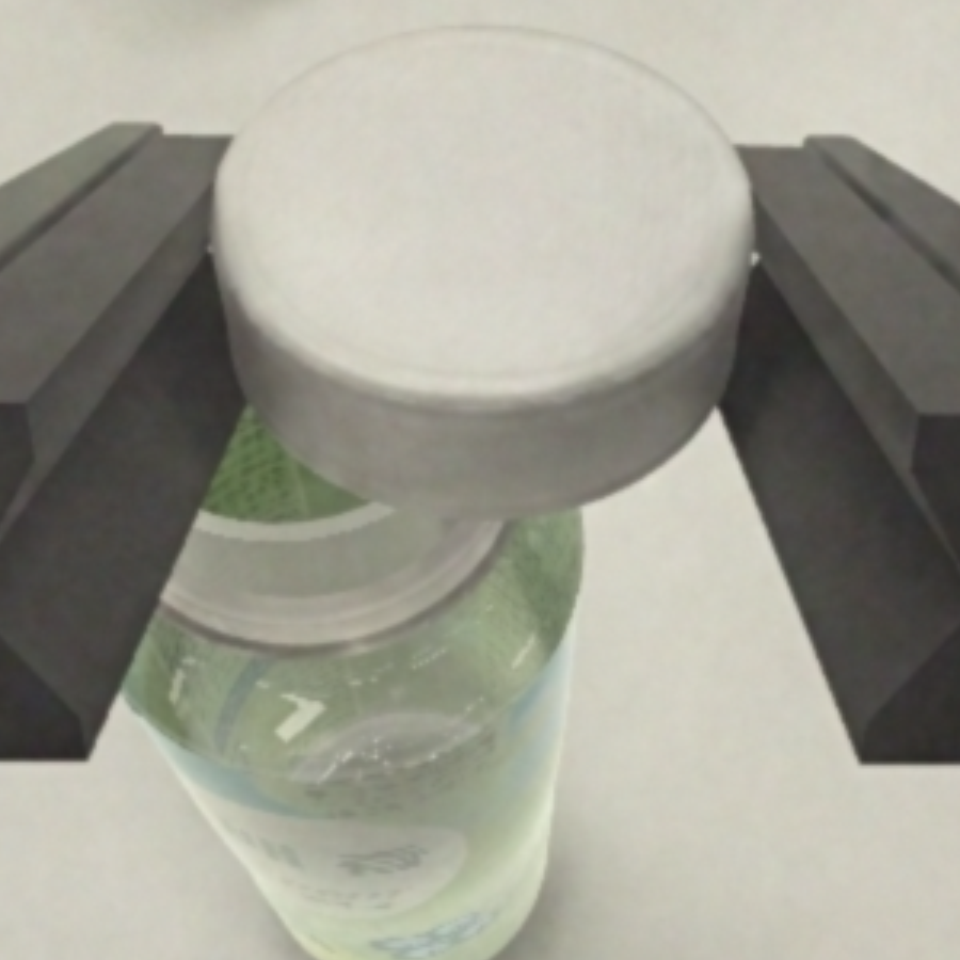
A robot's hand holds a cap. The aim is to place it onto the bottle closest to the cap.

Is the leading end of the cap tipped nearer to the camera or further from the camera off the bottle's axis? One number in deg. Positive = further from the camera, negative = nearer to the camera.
-6
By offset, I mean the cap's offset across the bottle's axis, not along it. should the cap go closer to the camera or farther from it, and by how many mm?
farther from the camera, 2.8 mm
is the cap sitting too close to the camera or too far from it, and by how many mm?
too close to the camera, 2.8 mm
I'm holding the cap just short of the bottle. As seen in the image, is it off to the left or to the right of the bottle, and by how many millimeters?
To the right, 16.5 mm
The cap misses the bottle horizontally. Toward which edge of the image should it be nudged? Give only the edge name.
left
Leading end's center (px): [484, 313]
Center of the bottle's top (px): [289, 360]
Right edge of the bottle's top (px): [492, 337]
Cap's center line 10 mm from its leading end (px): [484, 219]
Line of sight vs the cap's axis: 43°
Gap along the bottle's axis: 7.6 mm
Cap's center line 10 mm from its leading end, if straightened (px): [483, 231]
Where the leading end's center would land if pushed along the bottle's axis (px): [485, 366]
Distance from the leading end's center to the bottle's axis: 16.7 mm
